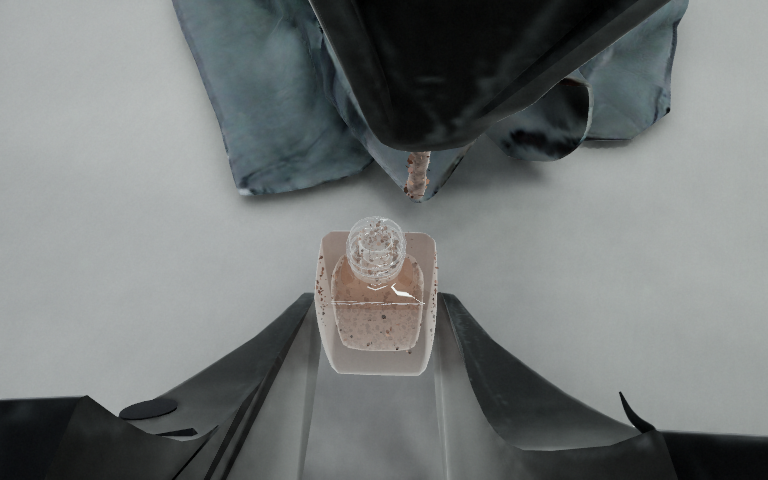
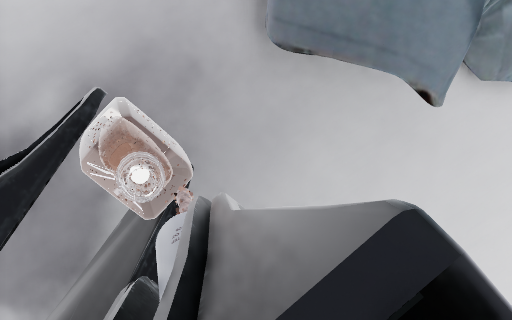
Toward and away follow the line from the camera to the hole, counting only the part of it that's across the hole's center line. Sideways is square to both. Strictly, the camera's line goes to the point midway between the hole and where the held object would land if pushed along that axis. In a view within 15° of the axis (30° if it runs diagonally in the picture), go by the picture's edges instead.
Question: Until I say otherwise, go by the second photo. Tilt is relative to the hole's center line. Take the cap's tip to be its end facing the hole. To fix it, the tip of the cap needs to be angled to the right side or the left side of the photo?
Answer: It needs to be angled to the left side.
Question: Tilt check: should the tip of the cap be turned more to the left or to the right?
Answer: left
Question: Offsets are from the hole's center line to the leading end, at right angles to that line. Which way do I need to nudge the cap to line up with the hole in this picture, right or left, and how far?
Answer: Left, 7.6 mm
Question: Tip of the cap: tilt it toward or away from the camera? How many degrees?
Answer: Away, 4.2°
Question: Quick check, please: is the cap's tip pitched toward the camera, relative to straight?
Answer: Yes
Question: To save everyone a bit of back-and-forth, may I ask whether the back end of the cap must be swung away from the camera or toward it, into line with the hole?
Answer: Toward
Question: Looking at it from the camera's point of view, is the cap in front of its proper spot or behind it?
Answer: behind
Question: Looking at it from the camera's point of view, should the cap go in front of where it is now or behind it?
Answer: front
